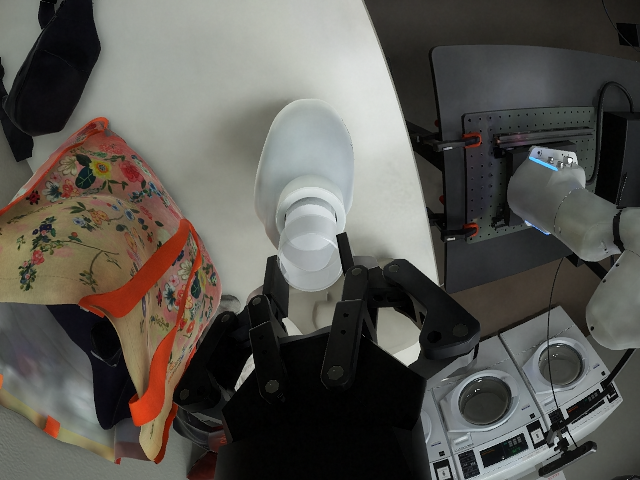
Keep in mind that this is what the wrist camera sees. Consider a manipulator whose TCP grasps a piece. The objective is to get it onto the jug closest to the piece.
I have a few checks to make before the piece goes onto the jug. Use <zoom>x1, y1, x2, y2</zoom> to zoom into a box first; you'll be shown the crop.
<zoom>250, 190, 360, 300</zoom>
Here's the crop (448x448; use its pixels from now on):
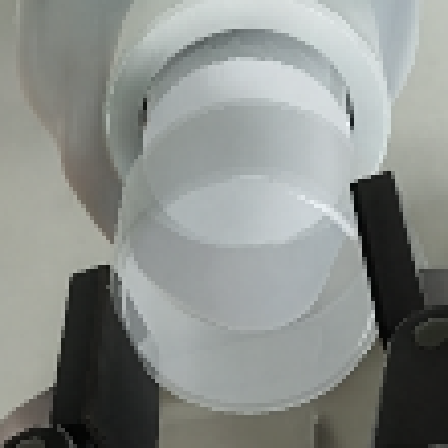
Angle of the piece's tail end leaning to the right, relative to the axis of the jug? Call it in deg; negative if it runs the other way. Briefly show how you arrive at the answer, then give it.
Leading end at (251, 222)
20 mm back along its center line: (249, 282)
If it were straight, that would be at (254, 288)
The difference has a component of 4.2 px to the left
At about 6.38 px/mm, that's 4.2 / 6.38 = 0.7 mm
Its tail end leans asin(0.7 / 20) = 2° that way, so its leading end points to the right
Final answer: -2
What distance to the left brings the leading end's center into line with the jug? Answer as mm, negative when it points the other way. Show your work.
Leading end at (251, 222), jug at (247, 156)
Gap along the axis ≈ 23.7 mm
Pushed straight on, it lands at (248, 156)
Its miss has a component of 0.6 px to the right
Scale that way ≈ 5.32 px/mm
Offset = 0.6 / 5.32 = 0.1 mm
Final answer: 0.1
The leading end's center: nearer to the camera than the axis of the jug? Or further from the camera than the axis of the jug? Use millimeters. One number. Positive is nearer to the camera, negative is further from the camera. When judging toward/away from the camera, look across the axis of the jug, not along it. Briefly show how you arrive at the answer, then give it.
Leading end at (251, 222), jug at (247, 156)
Gap along the axis ≈ 23.7 mm
Pushed straight on, it lands at (248, 156)
Its miss has a component of 0.3 px nearer to the camera
Scale that way ≈ 4.68 px/mm
Offset = 0.3 / 4.68 = 0.1 mm
Final answer: 0.1
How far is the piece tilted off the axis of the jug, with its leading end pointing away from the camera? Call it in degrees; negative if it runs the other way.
3
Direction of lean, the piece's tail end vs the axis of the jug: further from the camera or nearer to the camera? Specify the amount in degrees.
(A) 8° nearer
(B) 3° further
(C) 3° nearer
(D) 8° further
C
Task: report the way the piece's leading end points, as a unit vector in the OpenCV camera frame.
[-0.01, -0.46, 0.89]
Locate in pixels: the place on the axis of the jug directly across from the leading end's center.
(250, 222)
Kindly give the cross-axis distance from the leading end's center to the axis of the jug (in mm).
0.1 mm
